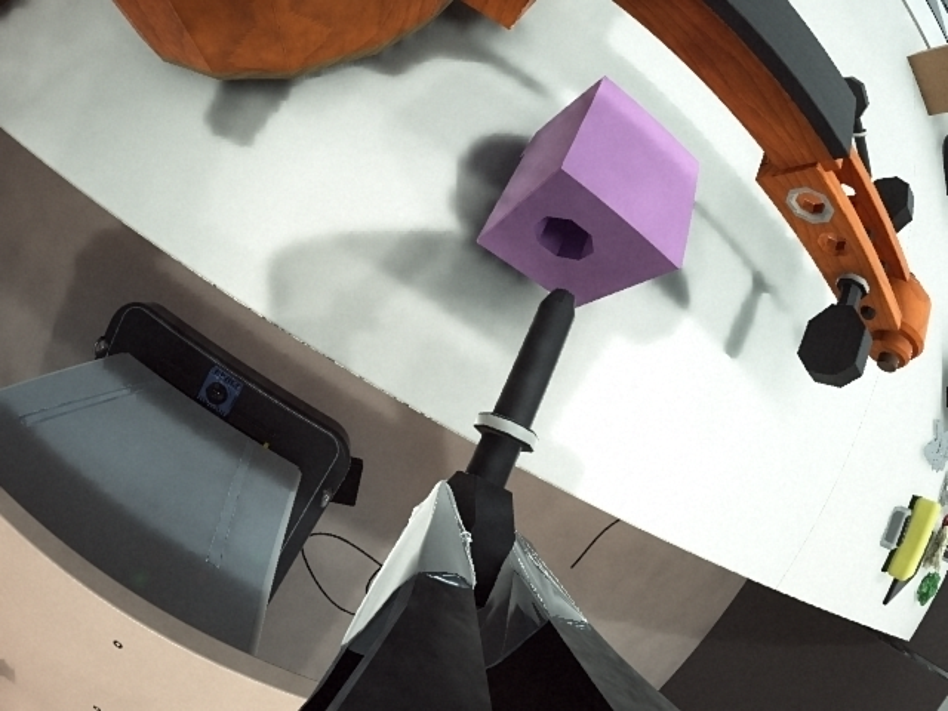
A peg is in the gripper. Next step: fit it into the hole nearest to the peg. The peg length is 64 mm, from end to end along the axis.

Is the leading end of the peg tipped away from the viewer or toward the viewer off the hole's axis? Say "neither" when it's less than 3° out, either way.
neither
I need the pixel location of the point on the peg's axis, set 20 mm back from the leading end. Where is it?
(528, 381)
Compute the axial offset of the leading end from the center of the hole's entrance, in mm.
9.3
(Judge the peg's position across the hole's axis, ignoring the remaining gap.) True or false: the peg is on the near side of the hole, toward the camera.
False
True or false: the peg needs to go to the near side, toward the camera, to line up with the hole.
True
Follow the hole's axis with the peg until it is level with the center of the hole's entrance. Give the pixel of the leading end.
(577, 259)
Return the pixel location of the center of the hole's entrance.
(563, 239)
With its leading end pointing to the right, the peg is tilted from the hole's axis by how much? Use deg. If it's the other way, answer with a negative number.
0
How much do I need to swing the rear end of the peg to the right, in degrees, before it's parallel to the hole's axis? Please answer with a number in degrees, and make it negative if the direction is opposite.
0
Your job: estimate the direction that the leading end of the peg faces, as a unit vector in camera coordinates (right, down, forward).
[0.41, -0.86, 0.31]
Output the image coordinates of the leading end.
(564, 294)
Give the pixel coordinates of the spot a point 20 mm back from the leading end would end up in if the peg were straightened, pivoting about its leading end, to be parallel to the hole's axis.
(528, 381)
